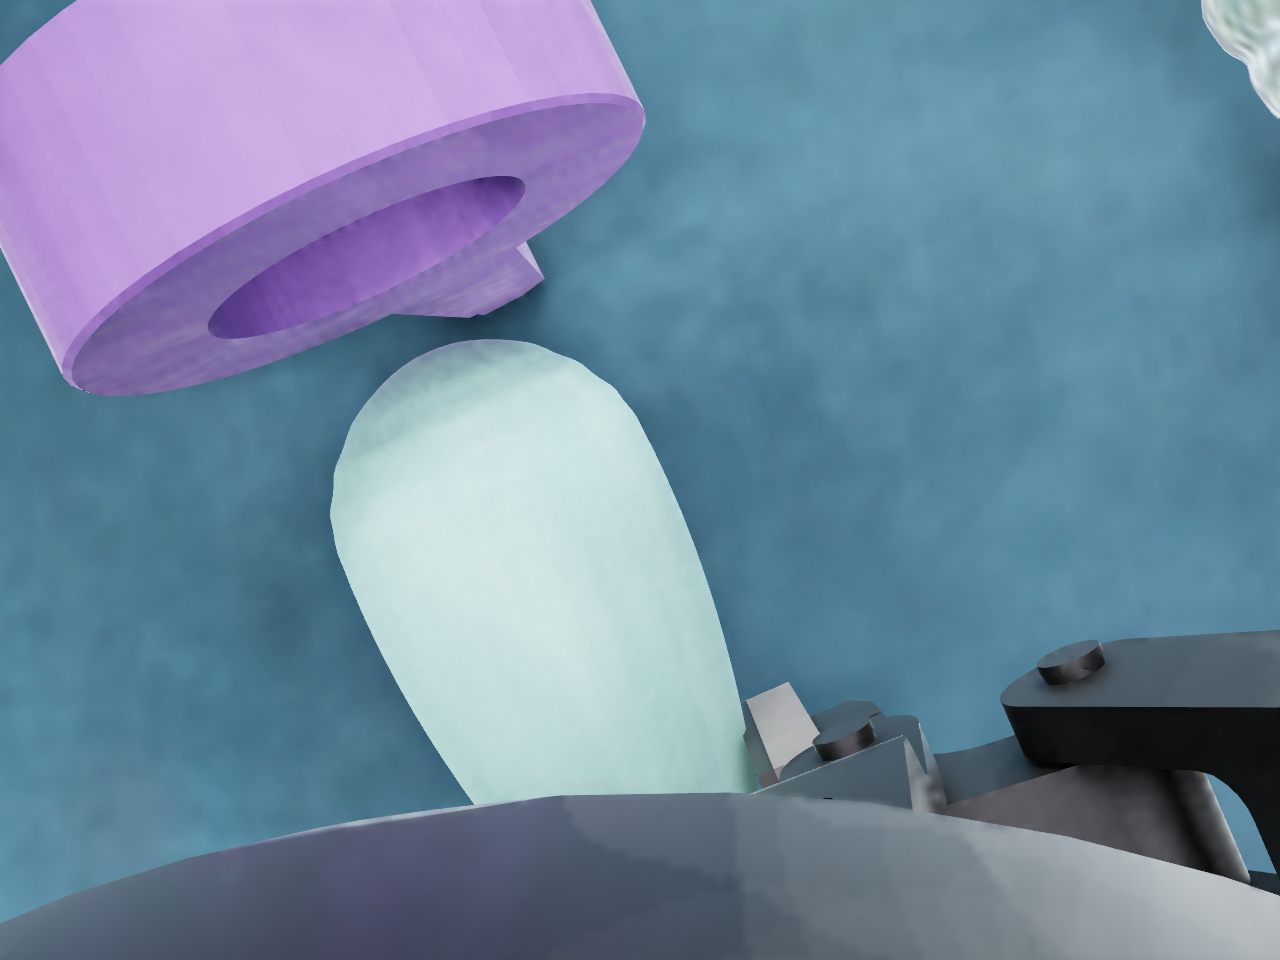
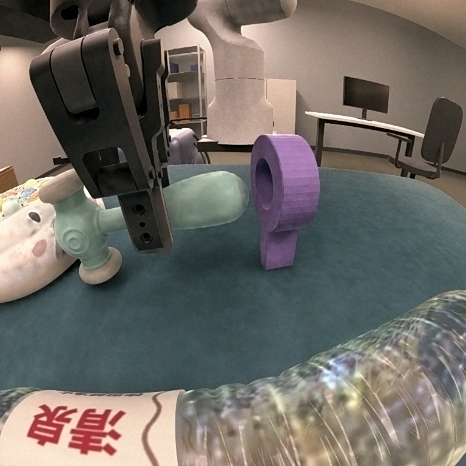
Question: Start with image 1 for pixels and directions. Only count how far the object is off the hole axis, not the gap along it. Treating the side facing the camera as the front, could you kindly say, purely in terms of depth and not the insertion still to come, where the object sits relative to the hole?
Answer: Behind it
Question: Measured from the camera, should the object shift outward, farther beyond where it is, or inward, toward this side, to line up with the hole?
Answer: Inward
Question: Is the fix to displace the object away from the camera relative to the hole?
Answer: No
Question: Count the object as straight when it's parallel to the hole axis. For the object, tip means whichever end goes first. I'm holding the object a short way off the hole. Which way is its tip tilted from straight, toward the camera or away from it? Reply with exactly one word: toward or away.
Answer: toward
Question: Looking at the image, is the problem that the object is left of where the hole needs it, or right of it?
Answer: It's right of it.
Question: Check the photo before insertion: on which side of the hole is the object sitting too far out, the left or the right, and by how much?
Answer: The right, 1.1 mm
